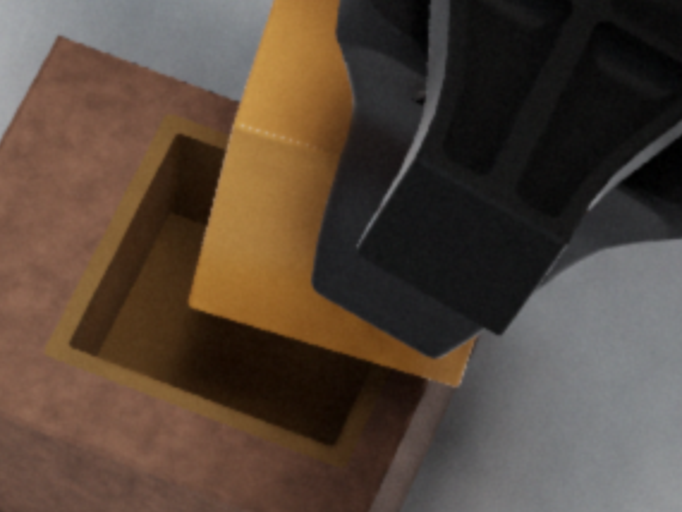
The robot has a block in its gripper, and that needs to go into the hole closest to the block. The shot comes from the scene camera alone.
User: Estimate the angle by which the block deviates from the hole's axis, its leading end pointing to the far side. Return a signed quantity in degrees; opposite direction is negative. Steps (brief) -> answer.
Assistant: If it were straight, the block would be seen about 34° from end-on
It's seen about 41° from end-on
Its rear end leans 41 - 34 = 7° to the far side, so its leading end points to the near side
So: -7
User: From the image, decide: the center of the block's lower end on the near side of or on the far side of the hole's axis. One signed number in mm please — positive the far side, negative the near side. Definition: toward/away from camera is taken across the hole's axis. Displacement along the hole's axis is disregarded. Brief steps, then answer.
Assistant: Leading end at (351, 245), hole at (253, 286)
Gap along the axis ≈ 4.2 mm
Pushed straight in, it lands at (348, 262)
Its miss has a component of 36.1 px to the far side
Scale that way ≈ 5.76 px/mm
Offset = 36.1 / 5.76 = 6.3 mm
So: 6.3
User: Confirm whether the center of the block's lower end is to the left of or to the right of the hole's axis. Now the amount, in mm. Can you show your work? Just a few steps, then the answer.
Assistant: Leading end at (351, 245), hole at (253, 286)
Gap along the axis ≈ 4.2 mm
Pushed straight in, it lands at (348, 262)
Its miss has a component of 91.6 px right
Scale that way ≈ 6.95 px/mm
Offset = 91.6 / 6.95 = 13.2 mm
So: right, 13.2 mm
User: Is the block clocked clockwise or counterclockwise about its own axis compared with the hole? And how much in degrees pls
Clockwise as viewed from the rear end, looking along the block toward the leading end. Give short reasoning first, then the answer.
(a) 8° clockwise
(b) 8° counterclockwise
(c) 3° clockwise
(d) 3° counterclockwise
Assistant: Across its leading end, its midline runs from (216, 205) to (485, 285)
Matched to the hole, that would run from (222, 191) to (480, 300)
So it's rolled about 8° counterclockwise
So: b
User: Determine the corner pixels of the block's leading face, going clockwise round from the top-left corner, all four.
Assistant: (248, 107), (512, 185), (458, 390), (183, 308)
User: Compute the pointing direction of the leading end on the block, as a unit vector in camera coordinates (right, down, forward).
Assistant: [-0.18, 0.61, 0.77]
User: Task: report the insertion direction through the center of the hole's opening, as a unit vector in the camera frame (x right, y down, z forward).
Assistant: [-0.07, 0.54, 0.84]
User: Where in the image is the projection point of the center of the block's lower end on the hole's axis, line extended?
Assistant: (255, 270)
